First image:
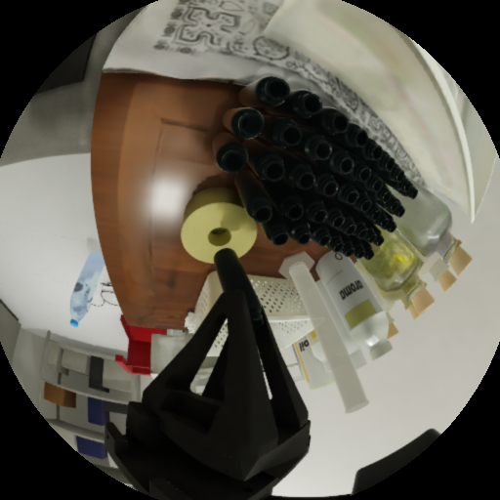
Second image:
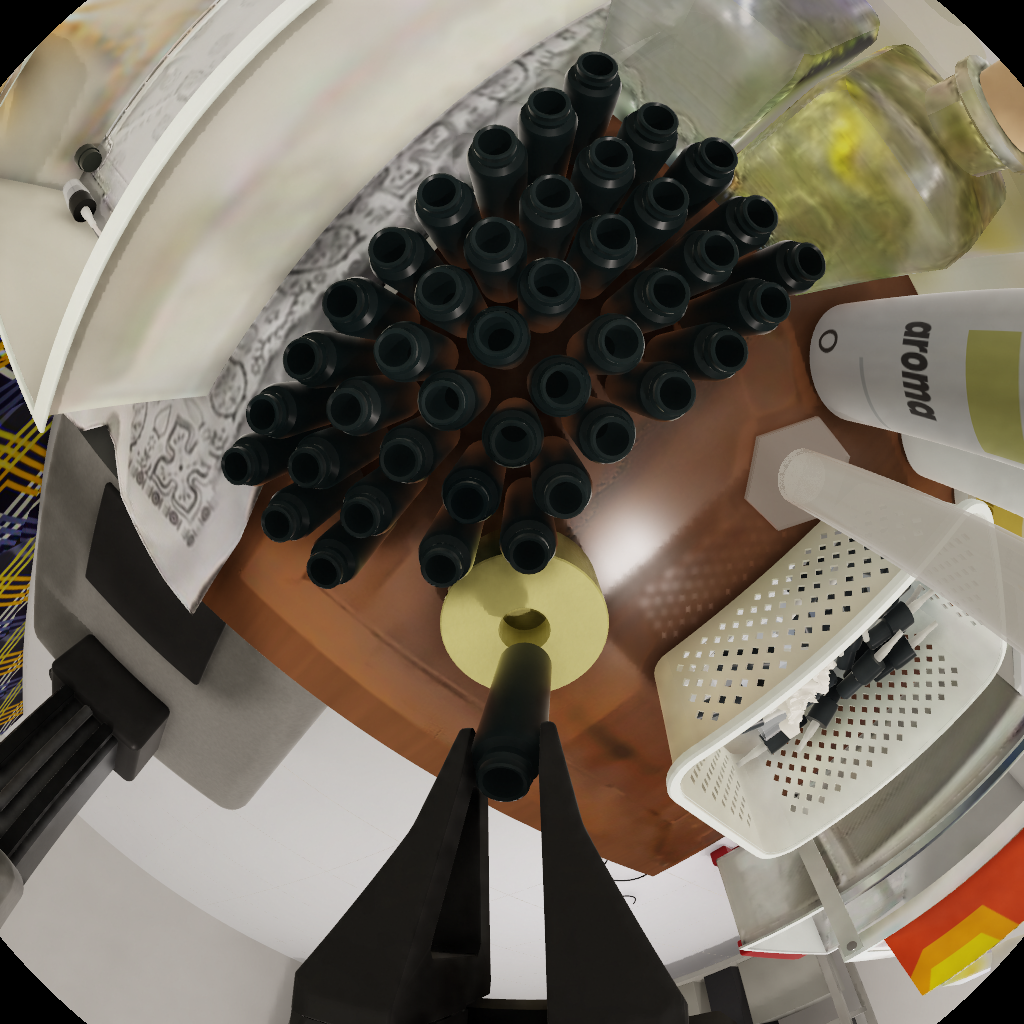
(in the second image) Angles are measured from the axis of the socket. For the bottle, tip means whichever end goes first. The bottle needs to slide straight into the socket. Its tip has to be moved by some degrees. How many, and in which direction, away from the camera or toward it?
10 degrees, toward the camera.
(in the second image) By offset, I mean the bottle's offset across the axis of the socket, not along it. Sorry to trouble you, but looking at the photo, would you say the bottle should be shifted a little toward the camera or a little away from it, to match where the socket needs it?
away
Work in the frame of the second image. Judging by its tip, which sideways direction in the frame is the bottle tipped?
Right
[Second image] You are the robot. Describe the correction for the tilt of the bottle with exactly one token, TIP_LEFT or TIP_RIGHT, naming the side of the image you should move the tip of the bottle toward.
TIP_LEFT
